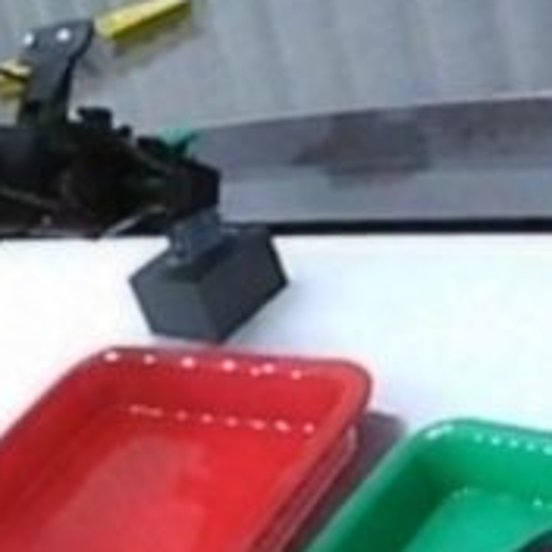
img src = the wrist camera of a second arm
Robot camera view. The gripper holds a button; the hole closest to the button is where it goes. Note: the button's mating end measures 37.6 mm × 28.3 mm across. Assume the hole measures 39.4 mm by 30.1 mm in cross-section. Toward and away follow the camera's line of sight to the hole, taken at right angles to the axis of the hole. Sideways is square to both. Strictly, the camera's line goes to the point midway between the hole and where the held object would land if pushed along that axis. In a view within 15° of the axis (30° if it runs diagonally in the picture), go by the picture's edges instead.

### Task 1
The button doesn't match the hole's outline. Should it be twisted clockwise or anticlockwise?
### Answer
anticlockwise
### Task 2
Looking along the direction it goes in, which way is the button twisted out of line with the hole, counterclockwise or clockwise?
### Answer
It's twisted 13° clockwise out of line.
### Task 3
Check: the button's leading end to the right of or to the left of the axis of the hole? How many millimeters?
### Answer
4.5 mm left
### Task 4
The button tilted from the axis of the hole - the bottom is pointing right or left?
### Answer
left
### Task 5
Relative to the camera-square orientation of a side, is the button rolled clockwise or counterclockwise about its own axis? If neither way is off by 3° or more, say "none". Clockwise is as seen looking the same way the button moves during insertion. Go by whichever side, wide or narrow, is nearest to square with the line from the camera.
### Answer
counterclockwise
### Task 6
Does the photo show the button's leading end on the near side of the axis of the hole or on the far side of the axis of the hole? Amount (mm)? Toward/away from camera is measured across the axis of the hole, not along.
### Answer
Hard to tell from this view: probably between 30.0 mm to the near side and 2.0 mm to the near side. A closer look or another angle would help.
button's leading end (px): x=196, y=246
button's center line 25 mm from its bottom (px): x=187, y=210
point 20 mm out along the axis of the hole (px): x=193, y=218
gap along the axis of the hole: 3.9 mm
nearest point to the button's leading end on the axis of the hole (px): x=201, y=240
